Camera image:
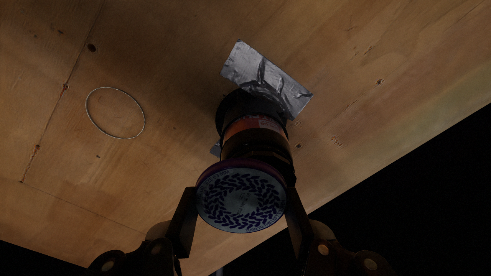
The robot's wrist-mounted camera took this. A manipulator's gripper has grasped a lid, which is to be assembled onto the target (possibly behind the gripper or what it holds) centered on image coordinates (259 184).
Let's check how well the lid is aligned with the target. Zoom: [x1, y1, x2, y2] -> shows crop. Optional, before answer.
[110, 66, 320, 276]
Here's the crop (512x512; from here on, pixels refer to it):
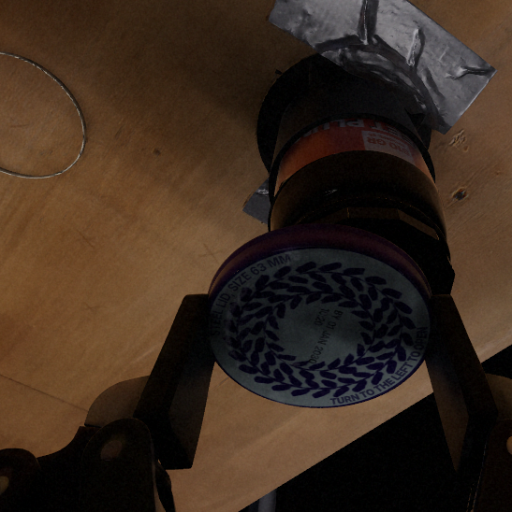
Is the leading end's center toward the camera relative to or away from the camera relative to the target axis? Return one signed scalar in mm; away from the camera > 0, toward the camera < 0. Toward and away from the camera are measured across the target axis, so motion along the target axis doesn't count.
-5
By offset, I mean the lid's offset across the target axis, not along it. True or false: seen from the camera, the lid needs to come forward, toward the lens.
False
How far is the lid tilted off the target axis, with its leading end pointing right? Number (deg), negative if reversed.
0.8
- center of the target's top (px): (365, 290)
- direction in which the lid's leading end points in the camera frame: [-0.01, -0.46, 0.89]
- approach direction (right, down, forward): [-0.02, -0.48, 0.88]
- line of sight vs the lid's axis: 46.1°
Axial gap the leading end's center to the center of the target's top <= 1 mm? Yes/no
no
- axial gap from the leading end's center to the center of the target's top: 14 mm
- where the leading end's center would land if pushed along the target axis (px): (320, 282)
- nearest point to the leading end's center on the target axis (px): (369, 322)
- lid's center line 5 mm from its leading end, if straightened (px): (320, 328)
